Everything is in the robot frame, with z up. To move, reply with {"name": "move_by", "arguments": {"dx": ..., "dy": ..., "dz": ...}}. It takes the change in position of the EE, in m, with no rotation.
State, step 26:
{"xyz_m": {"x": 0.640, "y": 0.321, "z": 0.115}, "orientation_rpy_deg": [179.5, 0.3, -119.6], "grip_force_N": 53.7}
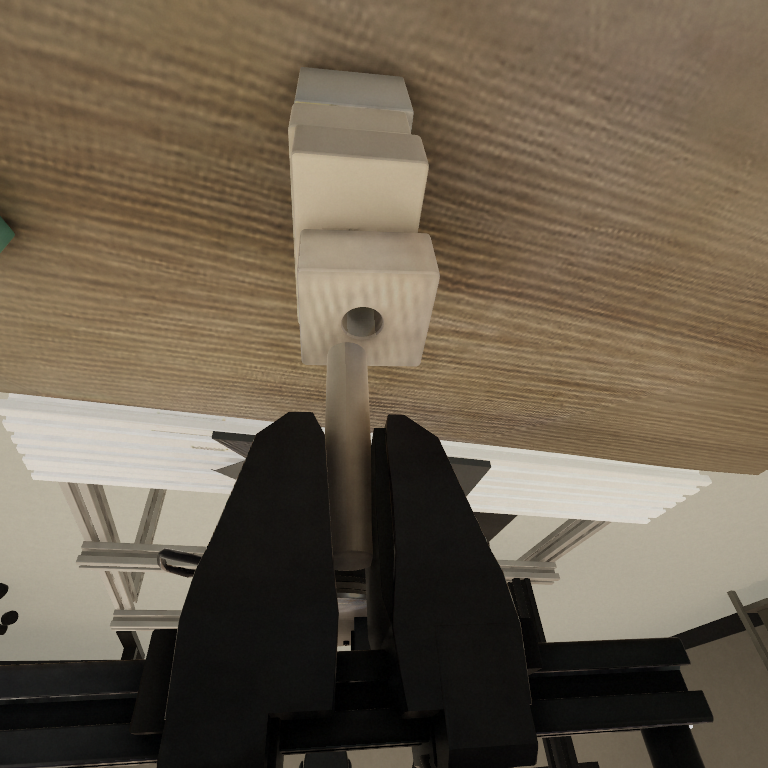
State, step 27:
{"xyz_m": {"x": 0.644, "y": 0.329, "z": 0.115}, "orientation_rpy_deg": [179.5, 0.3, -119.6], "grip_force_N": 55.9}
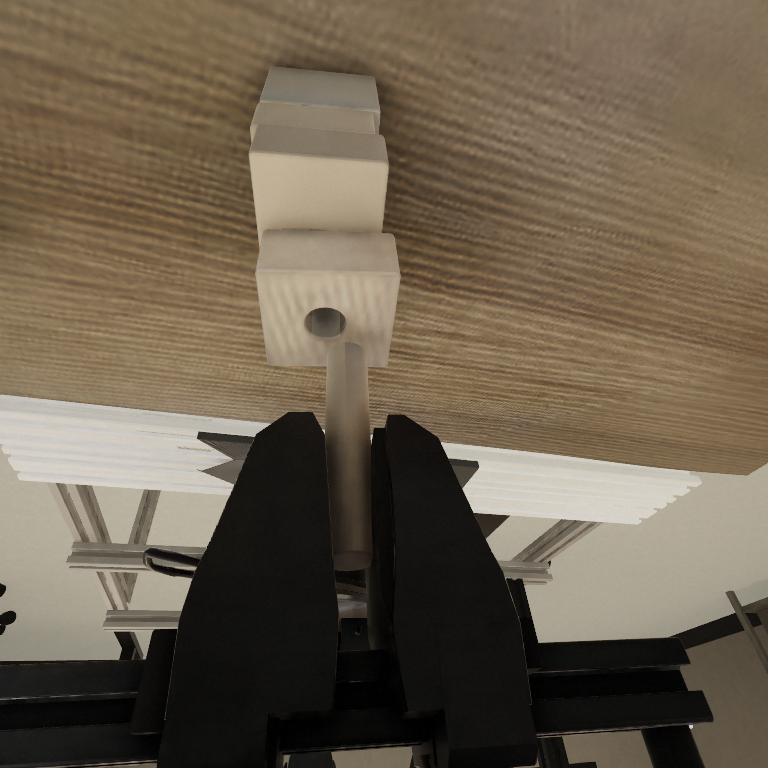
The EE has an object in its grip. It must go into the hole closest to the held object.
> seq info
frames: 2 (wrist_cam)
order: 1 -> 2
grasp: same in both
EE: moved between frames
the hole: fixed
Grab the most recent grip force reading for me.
55.9 N
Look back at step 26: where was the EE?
{"x": 0.640, "y": 0.321, "z": 0.115}
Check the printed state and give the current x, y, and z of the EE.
{"x": 0.644, "y": 0.329, "z": 0.115}
